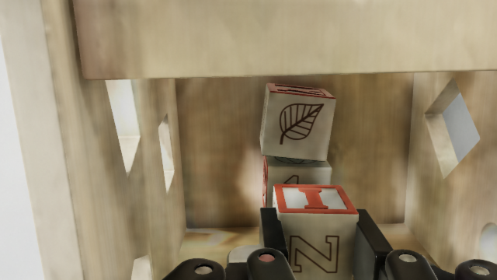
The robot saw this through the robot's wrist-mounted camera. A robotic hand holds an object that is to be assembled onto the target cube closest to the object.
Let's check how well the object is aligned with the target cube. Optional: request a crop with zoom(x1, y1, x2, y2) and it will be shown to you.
zoom(240, 130, 390, 280)
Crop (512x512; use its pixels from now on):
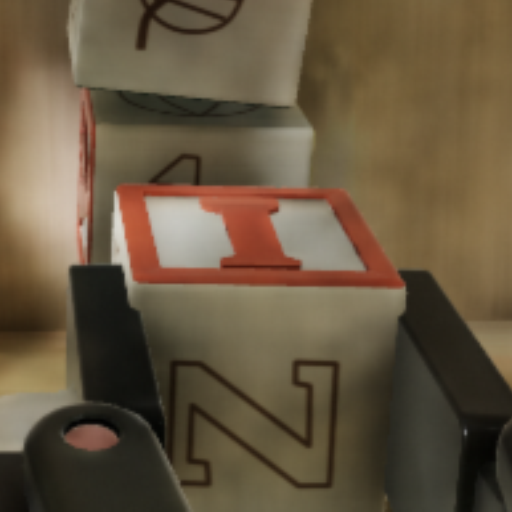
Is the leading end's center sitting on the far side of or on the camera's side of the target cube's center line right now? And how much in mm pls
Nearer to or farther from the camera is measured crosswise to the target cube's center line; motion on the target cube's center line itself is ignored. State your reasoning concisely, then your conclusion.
Leading end at (224, 296), target cube at (199, 230)
Gap along the axis ≈ 14.6 mm
Pushed straight on, it lands at (210, 251)
Its miss has a component of 23.5 px away from the camera
Scale that way ≈ 6.73 px/mm
Offset = 23.5 / 6.73 = 3.5 mm
So: far side, 3.5 mm
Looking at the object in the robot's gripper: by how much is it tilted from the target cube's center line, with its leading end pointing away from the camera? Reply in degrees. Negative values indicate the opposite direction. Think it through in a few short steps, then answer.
Leading end at (224, 296)
30 mm back along its center line: (262, 414)
If it were straight, that would be at (260, 415)
The difference has a component of 0.1 px towards the camera
At about 8.27 px/mm, that's 0.1 / 8.27 = 0.0 mm
Its back end leans asin(0.0 / 30) = 0° that way
So: 0
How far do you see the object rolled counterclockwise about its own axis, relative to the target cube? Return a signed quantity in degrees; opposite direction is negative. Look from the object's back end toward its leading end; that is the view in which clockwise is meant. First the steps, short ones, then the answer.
Across its leading end, its midline runs from (109, 294) to (338, 299)
Matched to the target cube, that would run from (109, 294) to (338, 298)
So it's rolled about 0°
So: 0
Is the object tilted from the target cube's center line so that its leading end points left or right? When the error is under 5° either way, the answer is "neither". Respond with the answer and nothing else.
neither
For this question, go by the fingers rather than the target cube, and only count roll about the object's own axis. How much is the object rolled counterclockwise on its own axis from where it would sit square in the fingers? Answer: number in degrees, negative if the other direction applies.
-1
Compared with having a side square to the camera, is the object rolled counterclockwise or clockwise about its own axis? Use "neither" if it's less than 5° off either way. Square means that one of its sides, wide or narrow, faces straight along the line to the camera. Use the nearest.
clockwise
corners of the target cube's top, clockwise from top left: (91, 124), (318, 128), (302, 332), (84, 328)
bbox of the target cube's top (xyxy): [84, 124, 318, 332]
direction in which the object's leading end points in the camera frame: [-0.01, -0.25, 0.97]
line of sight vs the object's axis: 26°
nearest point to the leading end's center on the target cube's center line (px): (212, 274)
